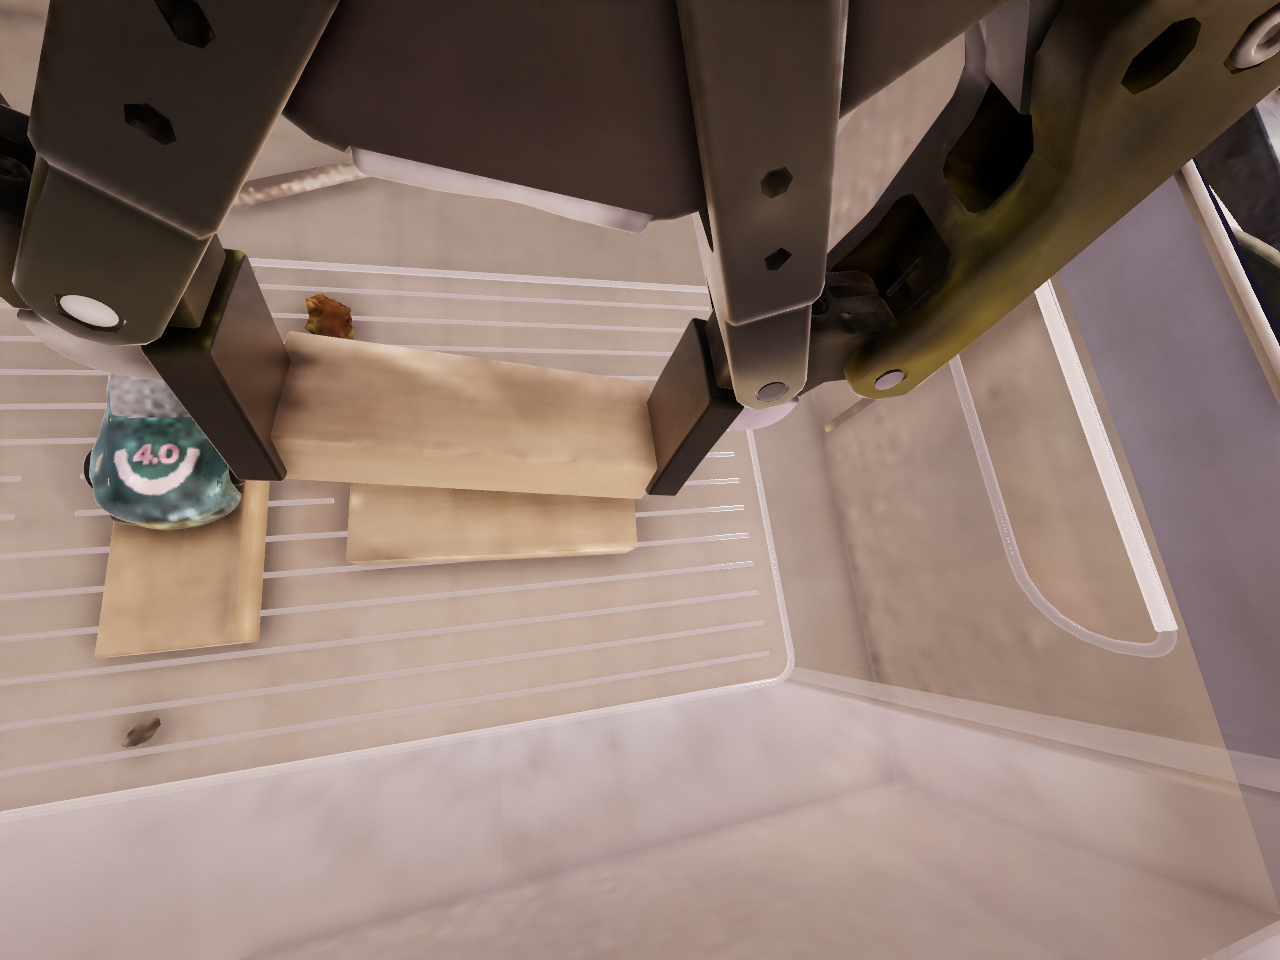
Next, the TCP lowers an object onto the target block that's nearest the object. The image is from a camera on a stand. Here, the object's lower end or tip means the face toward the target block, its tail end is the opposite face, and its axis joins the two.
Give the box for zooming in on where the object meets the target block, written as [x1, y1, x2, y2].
[270, 90, 820, 640]
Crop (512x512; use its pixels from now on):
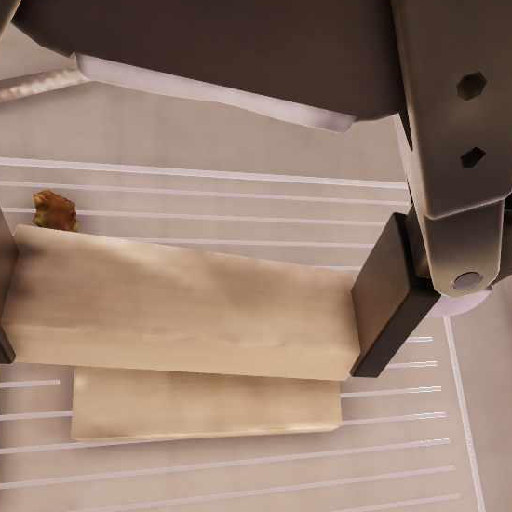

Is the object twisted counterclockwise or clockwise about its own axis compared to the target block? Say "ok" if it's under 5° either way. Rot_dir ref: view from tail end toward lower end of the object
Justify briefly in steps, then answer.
Across its lower end, its midline runs from [18, 313] to [340, 341]
Matched to the target block, that would run from [17, 317] to [339, 337]
So it's rolled about 2° clockwise
=> ok

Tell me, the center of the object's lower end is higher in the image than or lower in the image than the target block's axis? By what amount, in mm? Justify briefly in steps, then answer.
Lower end at [197, 328], target block at [215, 390]
Gap along the axis ≈ 25.1 mm
Pushed straight on, it lands at [200, 356]
Its miss has a component of 33.4 px up in the image
Scale that way ≈ 3.3 px/mm
Offset = 33.4 / 3.3 = 10.1 mm
=> higher, 10.1 mm

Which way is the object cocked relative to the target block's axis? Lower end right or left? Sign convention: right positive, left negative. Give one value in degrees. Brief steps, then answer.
Lower end at [197, 328]
10 mm back along its center line: [200, 304]
If it were straight, that would be at [195, 314]
The difference has a component of 4.4 px right
At about 4.57 px/mm, that's 4.4 / 4.57 = 1.0 mm
Its tail end leans asin(1.0 / 10) = 6° that way, so its lower end points left
=> -6

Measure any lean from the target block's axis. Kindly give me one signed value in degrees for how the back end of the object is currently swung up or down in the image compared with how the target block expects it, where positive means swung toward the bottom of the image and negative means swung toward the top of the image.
-16°

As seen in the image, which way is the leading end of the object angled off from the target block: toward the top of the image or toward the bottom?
bottom
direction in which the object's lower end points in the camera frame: [-0.33, 0.50, 0.80]
